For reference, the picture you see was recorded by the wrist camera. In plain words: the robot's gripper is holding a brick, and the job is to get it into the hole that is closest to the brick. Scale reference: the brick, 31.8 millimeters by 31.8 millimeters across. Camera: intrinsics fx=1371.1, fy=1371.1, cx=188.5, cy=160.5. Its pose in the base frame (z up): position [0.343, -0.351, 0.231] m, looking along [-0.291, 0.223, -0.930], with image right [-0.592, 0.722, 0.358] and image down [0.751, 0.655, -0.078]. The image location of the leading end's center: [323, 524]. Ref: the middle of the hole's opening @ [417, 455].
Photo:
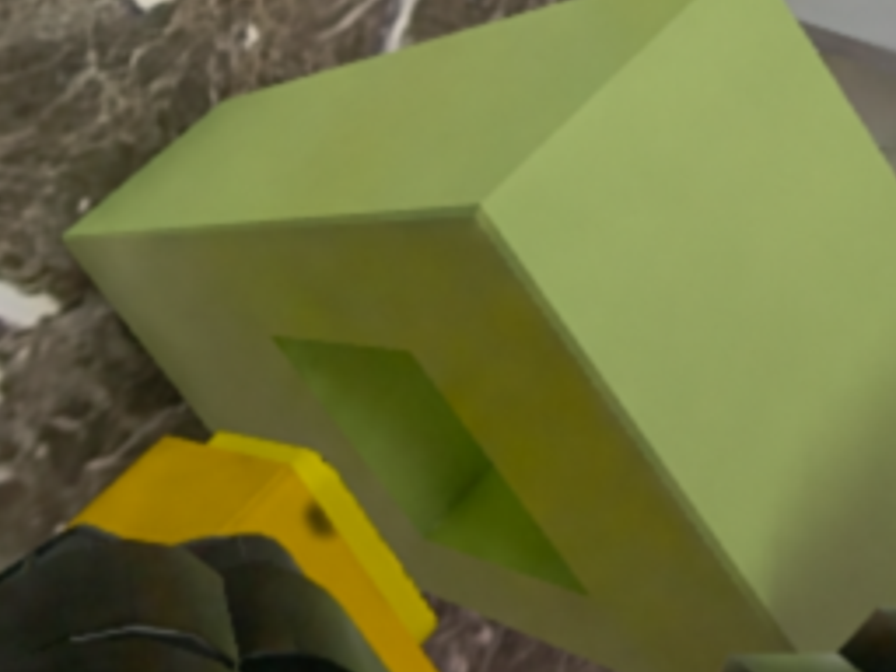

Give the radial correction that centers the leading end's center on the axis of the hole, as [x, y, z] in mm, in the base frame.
[0.5, 2.6, -0.2]
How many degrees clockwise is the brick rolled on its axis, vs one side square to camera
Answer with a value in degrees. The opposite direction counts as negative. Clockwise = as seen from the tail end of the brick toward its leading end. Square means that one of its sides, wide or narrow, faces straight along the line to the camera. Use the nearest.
28
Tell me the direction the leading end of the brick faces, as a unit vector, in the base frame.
[-0.97, 0.22, -0.07]
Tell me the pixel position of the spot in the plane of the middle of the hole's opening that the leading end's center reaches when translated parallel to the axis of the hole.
[406, 439]
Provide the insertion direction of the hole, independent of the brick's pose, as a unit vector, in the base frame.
[-0.98, 0.19, 0.00]
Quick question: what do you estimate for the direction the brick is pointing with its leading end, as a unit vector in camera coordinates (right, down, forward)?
[0.71, -0.58, 0.40]
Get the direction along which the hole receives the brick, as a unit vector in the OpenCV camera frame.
[0.72, -0.61, 0.33]
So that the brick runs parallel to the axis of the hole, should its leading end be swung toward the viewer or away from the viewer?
Toward
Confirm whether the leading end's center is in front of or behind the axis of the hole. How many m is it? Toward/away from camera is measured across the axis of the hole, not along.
In front, 0.0013 m
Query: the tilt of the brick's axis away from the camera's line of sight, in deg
72°
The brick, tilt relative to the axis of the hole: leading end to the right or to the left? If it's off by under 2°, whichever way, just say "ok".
ok
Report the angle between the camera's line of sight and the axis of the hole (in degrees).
72°
